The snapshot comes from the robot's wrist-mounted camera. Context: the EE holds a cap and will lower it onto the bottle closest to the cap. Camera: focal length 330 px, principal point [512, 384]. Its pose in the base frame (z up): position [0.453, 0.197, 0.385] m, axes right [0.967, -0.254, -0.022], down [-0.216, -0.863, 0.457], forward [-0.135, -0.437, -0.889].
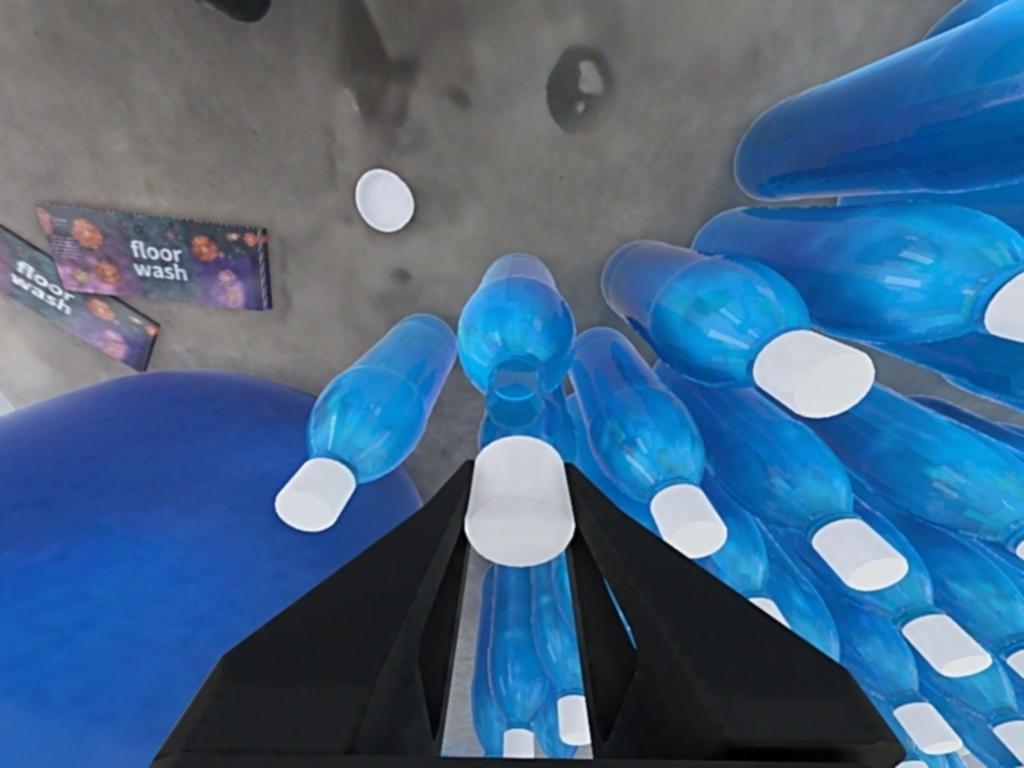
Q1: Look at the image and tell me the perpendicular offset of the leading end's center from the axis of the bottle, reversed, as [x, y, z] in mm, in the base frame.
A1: [-0.5, 6.0, 0.0]
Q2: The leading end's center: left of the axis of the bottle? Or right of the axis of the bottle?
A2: right
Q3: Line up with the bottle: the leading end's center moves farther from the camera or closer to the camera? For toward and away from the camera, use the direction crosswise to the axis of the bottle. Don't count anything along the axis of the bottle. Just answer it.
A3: closer
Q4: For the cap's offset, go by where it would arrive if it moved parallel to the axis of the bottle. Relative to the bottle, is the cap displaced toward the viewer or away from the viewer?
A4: Away from the viewer
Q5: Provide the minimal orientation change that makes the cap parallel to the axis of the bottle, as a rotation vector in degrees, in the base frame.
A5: [0, -1, 0]
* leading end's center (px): [518, 472]
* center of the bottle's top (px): [514, 406]
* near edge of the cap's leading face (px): [519, 435]
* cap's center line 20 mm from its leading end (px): [519, 521]
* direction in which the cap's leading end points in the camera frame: [0.01, -0.46, 0.89]
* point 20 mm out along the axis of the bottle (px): [513, 434]
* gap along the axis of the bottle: 34.1 mm
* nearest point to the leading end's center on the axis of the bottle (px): [513, 459]
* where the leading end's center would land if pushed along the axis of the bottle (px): [519, 417]
